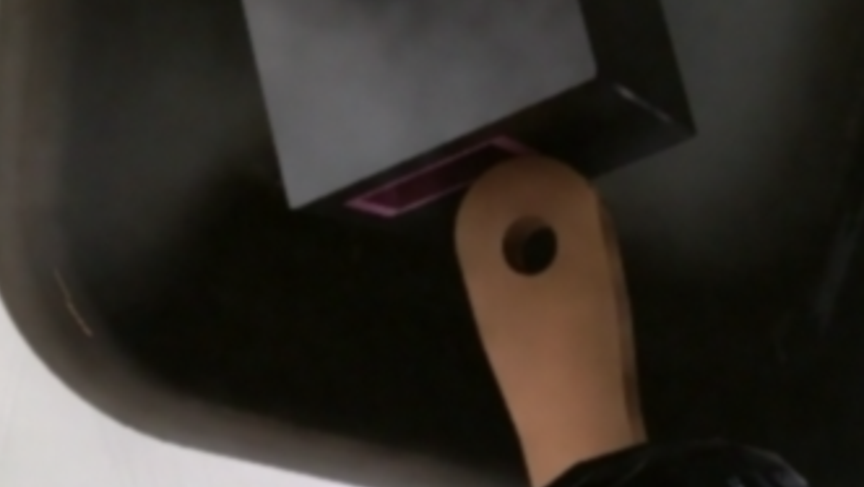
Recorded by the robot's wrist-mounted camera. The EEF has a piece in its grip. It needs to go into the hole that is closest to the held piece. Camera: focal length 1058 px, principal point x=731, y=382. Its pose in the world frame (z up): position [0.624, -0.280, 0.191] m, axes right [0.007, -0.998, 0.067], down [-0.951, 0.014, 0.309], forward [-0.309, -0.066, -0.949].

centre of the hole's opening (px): x=442, y=178
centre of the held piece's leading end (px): x=518, y=165
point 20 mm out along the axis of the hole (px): x=473, y=305
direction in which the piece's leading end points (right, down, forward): [-0.26, -0.96, 0.13]
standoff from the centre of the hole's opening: 1 mm
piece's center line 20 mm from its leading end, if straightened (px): x=550, y=292
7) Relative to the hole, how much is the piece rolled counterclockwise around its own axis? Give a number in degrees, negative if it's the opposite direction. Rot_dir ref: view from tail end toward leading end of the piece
-10
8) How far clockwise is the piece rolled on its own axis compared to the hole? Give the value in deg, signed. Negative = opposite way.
10
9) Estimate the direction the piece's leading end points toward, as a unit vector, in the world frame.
[0.87, 0.23, -0.44]
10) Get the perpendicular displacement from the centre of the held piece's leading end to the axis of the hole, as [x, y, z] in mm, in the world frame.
[-3.1, 11.1, 0.0]
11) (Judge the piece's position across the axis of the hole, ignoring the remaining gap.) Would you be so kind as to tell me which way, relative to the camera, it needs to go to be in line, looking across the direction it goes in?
Away from the camera
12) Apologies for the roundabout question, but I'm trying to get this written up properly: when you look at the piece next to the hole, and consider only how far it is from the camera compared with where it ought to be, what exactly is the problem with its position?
It's too close to the camera
